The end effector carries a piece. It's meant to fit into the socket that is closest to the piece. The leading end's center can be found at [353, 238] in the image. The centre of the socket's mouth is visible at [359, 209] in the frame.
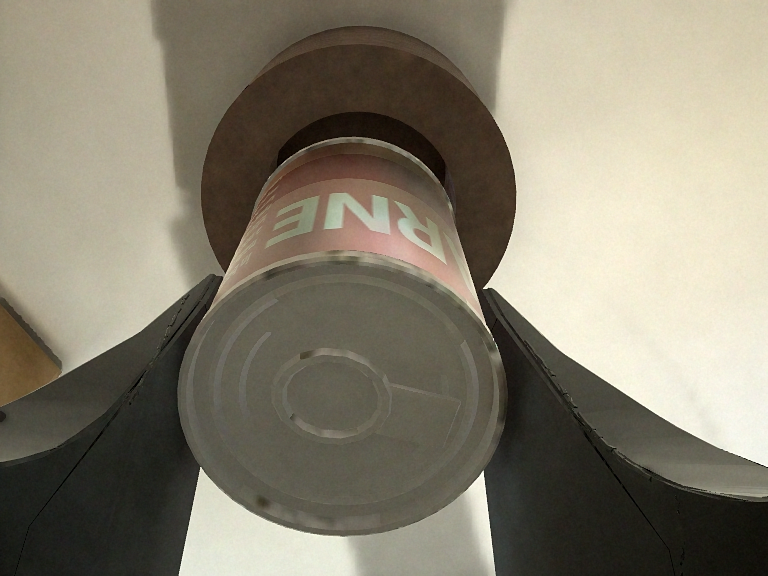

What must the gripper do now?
It's lined up and straight, so push it straight in.

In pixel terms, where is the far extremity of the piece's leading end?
[347, 329]

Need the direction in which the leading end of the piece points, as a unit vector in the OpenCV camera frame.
[-0.02, -0.41, 0.91]

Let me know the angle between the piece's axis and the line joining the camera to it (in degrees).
20.1

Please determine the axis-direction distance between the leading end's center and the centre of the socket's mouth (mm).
26

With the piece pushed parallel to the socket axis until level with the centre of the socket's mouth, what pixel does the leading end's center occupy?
[356, 206]

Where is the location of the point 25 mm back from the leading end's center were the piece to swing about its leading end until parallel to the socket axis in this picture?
[350, 278]
